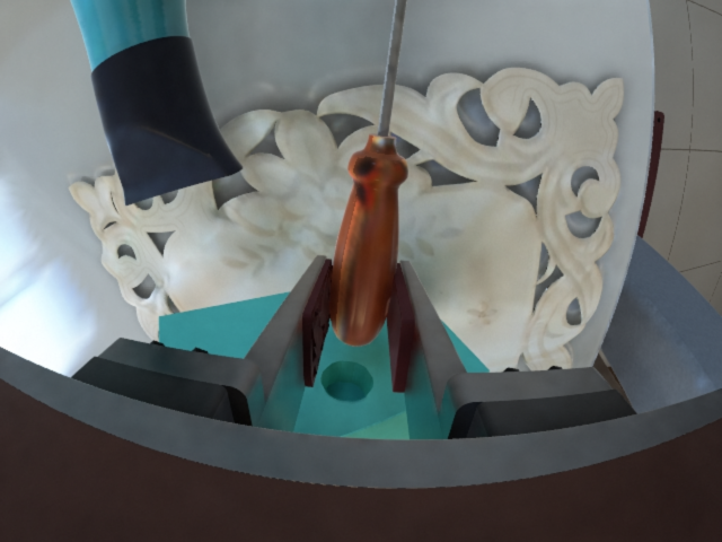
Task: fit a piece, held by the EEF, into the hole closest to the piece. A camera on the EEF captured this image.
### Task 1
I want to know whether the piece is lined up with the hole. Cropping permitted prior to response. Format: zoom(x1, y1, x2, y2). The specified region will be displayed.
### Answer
zoom(150, 80, 520, 450)
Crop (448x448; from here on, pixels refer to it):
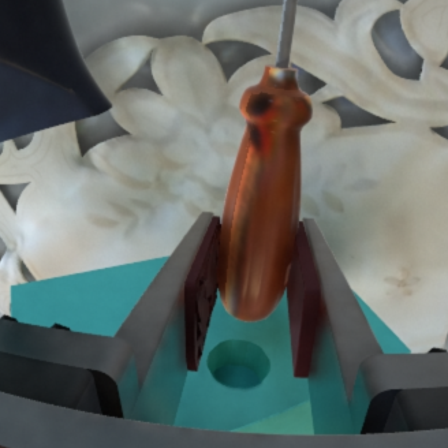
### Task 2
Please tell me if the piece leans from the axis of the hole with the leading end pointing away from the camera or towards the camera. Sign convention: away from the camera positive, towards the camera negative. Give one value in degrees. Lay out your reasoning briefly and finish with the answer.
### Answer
Leading end at (247, 311)
50 mm back along its center line: (270, 150)
If it were straight, that would be at (272, 154)
The difference has a component of 3.9 px away from the camera
At about 1.57 px/mm, that's 3.9 / 1.57 = 2.5 mm
Its back end leans asin(2.5 / 50) = 3° that way, so its leading end points towards the camera
Final answer: -3
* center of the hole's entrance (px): (238, 363)
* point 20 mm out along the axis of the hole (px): (245, 324)
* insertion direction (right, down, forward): [-0.13, 0.83, 0.55]
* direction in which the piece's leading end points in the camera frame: [-0.12, 0.86, 0.50]
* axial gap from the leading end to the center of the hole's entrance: 25.8 mm
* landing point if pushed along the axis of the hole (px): (239, 363)
